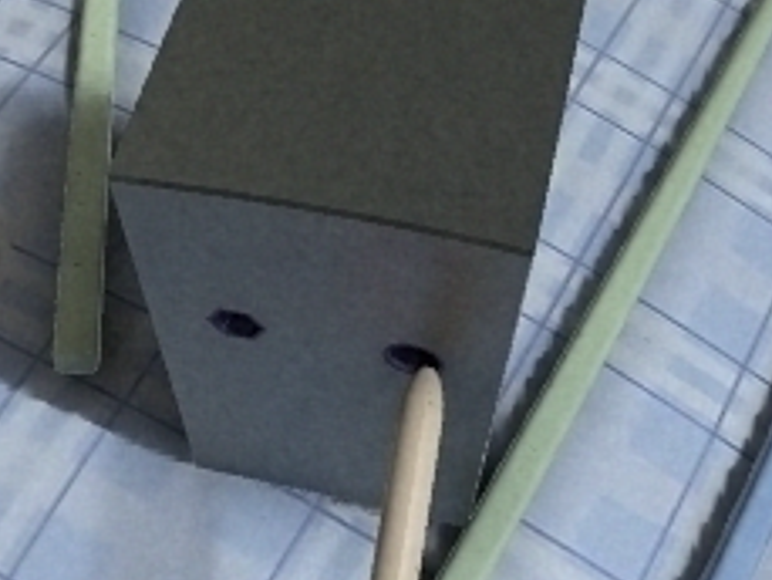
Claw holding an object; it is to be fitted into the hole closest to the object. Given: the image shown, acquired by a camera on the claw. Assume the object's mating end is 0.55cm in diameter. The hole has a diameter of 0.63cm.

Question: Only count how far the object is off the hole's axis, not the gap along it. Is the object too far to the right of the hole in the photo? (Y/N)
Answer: Y

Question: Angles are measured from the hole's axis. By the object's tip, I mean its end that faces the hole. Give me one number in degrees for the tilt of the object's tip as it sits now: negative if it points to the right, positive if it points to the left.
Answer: +4.8°

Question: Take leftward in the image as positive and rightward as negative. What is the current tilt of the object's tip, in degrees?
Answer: 4.8°

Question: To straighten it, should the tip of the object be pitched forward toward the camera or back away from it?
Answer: The tip should be pitched back away from the camera.

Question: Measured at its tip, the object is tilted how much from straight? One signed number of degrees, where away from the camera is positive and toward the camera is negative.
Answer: -7.1°
